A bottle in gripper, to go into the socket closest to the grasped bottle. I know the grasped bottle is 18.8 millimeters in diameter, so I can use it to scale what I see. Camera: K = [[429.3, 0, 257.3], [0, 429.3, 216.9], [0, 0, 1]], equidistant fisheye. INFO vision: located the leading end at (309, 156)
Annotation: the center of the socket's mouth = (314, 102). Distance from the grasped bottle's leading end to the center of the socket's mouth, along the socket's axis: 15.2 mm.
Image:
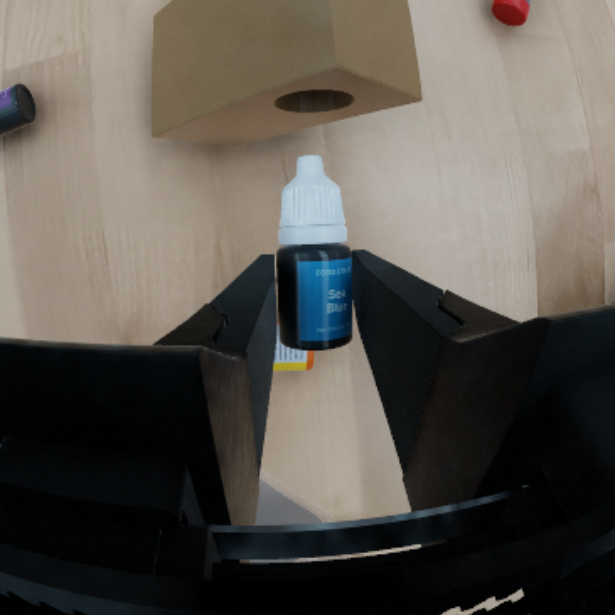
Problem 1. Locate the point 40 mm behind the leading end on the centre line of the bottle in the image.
(315, 314)
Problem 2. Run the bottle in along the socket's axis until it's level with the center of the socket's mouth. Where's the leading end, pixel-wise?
(305, 99)
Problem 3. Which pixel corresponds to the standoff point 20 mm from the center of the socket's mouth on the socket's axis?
(318, 176)
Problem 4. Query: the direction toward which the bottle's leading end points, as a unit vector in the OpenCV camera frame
[-0.04, -1.00, 0.02]
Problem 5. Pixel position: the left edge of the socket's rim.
(273, 104)
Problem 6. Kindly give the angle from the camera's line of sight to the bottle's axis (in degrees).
81°
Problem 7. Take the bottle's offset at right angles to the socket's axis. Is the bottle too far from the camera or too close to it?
Too close to the camera, by 3.3 mm.
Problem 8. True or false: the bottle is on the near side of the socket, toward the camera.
True
